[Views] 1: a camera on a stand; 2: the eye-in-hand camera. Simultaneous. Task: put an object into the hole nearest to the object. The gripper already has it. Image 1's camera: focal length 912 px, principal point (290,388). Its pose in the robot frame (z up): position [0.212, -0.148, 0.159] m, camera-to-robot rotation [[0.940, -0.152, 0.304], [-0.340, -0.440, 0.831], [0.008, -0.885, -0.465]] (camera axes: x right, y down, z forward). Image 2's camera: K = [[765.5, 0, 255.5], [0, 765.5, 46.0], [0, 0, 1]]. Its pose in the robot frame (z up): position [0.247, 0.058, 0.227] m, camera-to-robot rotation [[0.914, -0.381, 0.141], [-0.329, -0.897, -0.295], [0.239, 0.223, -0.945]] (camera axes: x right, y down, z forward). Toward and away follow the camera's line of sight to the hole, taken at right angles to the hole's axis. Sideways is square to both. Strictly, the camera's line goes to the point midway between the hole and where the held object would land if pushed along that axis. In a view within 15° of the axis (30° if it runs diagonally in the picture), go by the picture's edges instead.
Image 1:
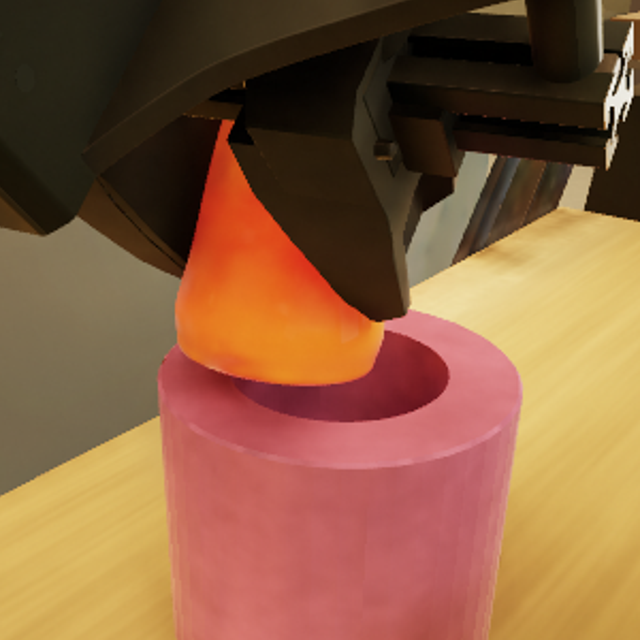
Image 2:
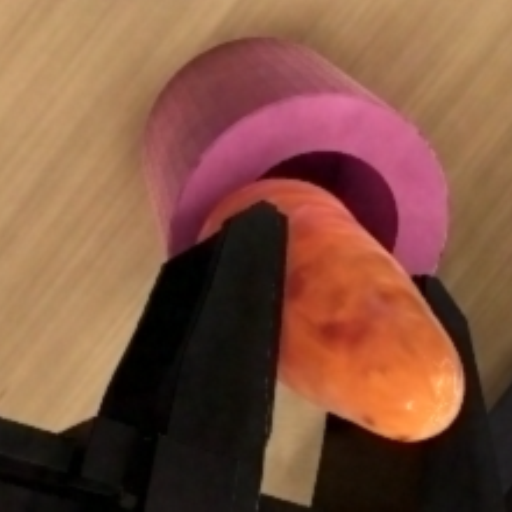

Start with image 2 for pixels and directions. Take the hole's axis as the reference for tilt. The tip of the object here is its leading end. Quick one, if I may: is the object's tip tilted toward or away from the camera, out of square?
Away
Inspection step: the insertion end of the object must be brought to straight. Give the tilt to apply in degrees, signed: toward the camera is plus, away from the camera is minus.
5°
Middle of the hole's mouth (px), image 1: (338,367)
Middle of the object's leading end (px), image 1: (275,358)
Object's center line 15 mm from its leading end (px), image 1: (286,267)
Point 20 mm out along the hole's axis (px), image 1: (343,251)
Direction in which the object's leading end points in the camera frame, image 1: [-0.12, 0.94, 0.32]
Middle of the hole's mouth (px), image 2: (315,235)
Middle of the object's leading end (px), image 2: (268,256)
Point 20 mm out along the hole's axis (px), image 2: (350,286)
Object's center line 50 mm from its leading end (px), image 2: (402,374)
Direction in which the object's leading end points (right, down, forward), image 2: [-0.35, -0.06, 0.94]
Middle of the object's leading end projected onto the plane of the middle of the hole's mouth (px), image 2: (264,250)
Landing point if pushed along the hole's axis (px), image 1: (275,372)
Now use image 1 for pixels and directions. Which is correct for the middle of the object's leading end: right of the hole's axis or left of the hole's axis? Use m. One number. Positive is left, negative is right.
+0.0104
